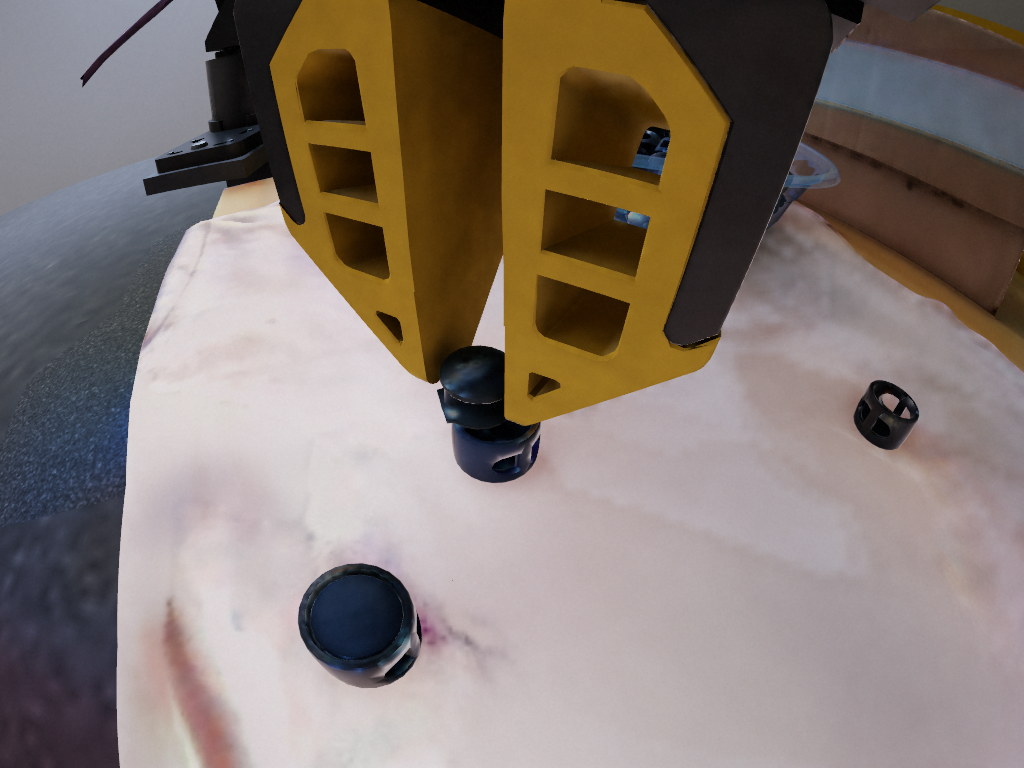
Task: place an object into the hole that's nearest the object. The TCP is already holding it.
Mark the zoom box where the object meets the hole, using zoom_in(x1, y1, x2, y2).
zoom_in(400, 320, 580, 500)
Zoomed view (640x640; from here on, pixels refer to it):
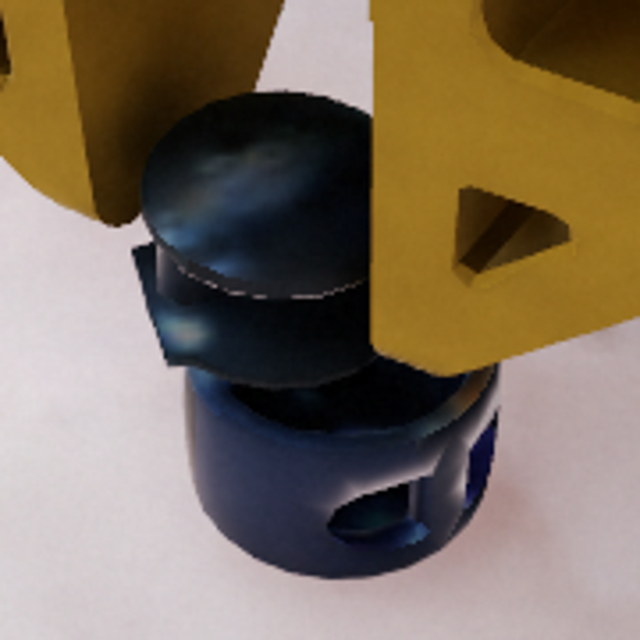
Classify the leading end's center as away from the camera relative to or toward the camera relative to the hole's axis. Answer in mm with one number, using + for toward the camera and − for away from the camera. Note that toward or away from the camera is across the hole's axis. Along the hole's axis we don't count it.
0.1
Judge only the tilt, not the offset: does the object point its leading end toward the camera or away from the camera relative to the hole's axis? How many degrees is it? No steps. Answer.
away, 4°
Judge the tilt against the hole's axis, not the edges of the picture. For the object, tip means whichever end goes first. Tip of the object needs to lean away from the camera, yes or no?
No
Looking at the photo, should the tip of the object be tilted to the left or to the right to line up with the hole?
To the right.
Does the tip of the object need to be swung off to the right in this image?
Yes.
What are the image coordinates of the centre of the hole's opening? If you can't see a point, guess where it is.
(342, 335)
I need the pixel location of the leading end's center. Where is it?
(277, 290)
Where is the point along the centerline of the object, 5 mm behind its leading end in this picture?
(279, 216)
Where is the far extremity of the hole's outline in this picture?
(341, 248)
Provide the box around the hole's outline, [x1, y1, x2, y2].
[213, 248, 473, 430]
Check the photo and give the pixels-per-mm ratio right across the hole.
19.8
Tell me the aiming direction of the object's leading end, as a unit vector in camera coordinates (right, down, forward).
[-0.07, 0.72, 0.69]
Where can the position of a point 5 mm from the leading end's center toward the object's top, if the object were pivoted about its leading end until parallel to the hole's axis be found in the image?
(276, 211)
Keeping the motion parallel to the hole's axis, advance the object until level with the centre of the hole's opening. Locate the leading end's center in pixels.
(278, 336)
